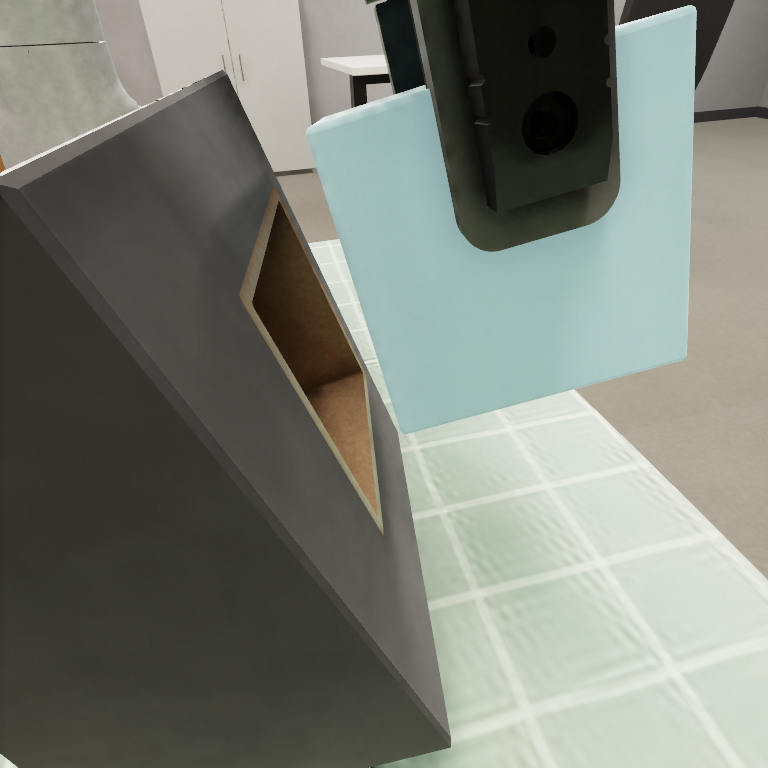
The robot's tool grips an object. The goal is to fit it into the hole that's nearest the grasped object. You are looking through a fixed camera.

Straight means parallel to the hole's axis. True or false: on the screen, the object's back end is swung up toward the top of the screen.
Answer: False

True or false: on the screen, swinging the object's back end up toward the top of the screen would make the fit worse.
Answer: False

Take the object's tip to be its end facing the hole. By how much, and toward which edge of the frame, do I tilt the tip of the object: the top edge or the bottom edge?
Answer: 4° toward the bottom edge

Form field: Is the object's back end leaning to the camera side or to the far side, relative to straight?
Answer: The back end leans 3° to the far side.

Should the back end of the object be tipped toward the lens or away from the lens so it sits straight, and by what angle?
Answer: Toward the lens, 3°

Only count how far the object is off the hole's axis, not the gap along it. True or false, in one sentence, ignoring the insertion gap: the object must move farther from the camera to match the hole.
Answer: True, it must move farther from the camera.

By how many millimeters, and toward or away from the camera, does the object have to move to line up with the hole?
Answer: 5.8 mm away from the camera.

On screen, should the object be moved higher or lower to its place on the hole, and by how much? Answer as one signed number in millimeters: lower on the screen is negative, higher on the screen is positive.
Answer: -14.5 mm

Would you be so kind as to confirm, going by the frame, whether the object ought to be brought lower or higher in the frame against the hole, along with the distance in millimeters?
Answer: Lower, 14.5 mm
